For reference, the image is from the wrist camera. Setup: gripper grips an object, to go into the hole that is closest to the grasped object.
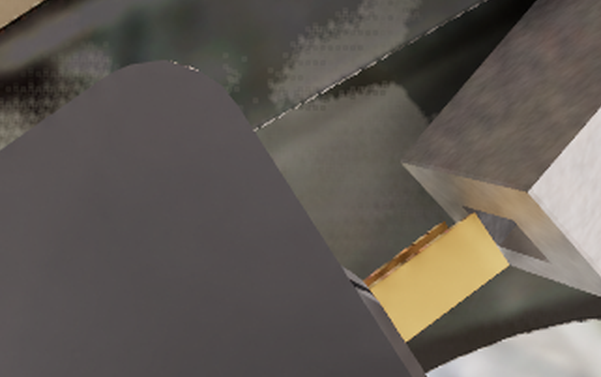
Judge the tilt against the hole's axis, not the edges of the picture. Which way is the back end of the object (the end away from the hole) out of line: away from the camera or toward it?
Toward it
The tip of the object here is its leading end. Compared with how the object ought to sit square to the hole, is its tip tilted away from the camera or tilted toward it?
Away from the camera
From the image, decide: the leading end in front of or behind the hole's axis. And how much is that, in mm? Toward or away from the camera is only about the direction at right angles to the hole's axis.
0 mm
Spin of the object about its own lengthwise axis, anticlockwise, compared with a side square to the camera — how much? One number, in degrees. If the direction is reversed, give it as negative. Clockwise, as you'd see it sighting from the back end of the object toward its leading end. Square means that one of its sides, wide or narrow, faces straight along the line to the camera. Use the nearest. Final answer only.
-9.6
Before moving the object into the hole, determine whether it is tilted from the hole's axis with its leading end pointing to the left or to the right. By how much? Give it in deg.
11.8° right
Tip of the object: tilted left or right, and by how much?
Right by 11.8°
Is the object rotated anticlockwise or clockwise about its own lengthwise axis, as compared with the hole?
anticlockwise
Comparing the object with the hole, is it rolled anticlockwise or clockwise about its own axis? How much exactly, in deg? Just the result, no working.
17.8° anticlockwise
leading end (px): (473, 243)
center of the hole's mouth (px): (505, 233)
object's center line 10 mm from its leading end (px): (428, 277)
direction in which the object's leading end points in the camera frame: [0.80, -0.59, 0.13]
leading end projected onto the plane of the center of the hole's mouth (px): (491, 222)
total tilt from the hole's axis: 15.3°
